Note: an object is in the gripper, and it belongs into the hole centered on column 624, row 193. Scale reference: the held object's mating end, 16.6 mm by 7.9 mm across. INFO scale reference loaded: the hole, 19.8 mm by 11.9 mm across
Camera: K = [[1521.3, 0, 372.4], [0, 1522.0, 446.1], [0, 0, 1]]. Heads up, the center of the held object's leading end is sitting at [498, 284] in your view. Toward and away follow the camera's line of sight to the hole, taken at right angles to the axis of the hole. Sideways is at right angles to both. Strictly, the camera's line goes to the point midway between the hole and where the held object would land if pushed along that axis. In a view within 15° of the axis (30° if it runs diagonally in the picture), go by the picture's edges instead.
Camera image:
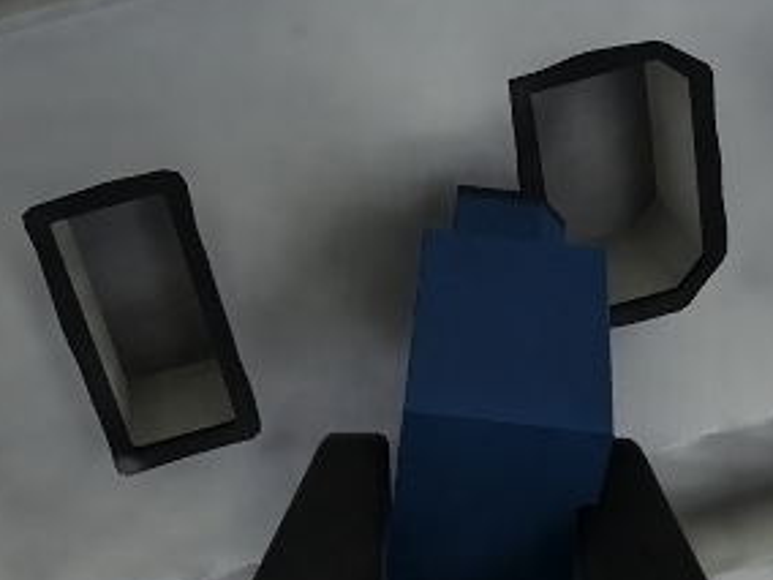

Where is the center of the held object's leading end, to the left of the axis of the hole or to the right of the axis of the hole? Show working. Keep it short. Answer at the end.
Leading end at [498, 284], hole at [624, 193]
Gap along the axis ≈ 3.1 mm
Pushed straight in, it lands at [488, 264]
Its miss has a component of 153.2 px to the left
Scale that way ≈ 13.51 px/mm
Offset = 153.2 / 13.51 = 11.3 mm
Answer: Left
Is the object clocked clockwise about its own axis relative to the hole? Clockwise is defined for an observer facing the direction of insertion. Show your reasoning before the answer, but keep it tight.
Across its leading end, its midline runs from [445, 278] to [551, 290]
Matched to the hole, that would run from [445, 290] to [552, 278]
So it's rolled about 16° clockwise
Answer: Yes
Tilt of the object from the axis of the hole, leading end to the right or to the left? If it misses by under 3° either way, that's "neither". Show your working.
Leading end at [498, 284]
20 mm back along its center line: [489, 472]
If it were straight, that would be at [578, 435]
The difference has a component of 95.5 px to the left
At about 15.64 px/mm, that's 95.5 / 15.64 = 6.1 mm
Its rear end leans asin(6.1 / 20) = 18° that way, so its leading end points to the right
Answer: Right
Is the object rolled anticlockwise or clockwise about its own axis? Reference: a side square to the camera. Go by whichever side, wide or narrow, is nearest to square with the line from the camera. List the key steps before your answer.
Across its leading end, its midline runs from [445, 278] to [551, 290]
Square to the camera, that would run from [445, 282] to [552, 286]
So it's rolled about 5° clockwise
Answer: Clockwise
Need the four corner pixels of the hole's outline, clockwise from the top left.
[529, 93], [690, 48], [709, 284], [564, 324]
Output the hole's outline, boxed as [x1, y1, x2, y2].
[529, 48, 709, 324]
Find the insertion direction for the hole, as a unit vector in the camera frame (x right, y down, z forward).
[-0.19, -0.56, 0.80]
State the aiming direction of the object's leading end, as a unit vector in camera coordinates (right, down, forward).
[0.09, -0.68, 0.72]
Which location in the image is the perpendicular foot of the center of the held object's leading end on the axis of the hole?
[638, 212]
